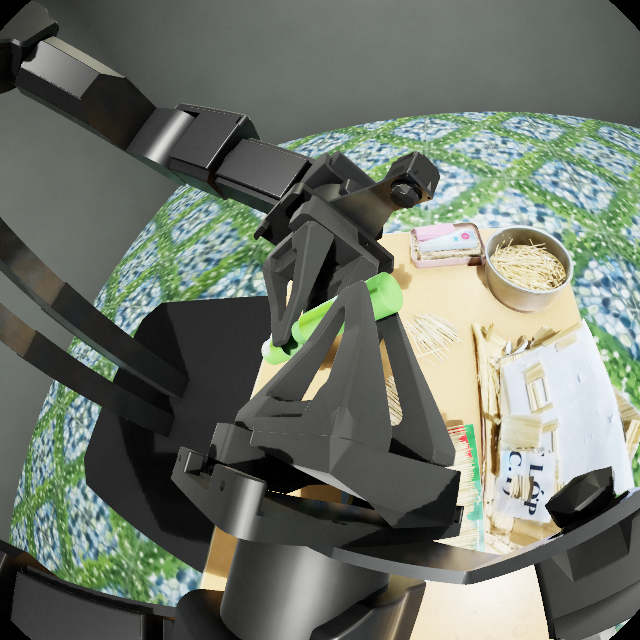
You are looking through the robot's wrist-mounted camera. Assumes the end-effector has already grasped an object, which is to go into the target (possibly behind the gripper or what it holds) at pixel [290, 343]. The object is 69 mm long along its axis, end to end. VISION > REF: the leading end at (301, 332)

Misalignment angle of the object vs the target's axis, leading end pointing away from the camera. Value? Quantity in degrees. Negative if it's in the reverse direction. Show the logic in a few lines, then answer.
If it were straight, the object would be seen about 39° from end-on
It's seen about 40° from end-on
Its rear end leans 40 - 39 = 1° farther from the camera, so its leading end points closer to the camera
=> -1
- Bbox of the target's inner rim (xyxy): [280, 332, 301, 356]
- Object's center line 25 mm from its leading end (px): (328, 320)
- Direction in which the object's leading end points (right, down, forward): [-0.63, 0.30, 0.72]
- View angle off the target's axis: 36 degrees
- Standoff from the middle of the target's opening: 18.1 mm
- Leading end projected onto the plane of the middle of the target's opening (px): (286, 340)
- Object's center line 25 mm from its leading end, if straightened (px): (327, 319)
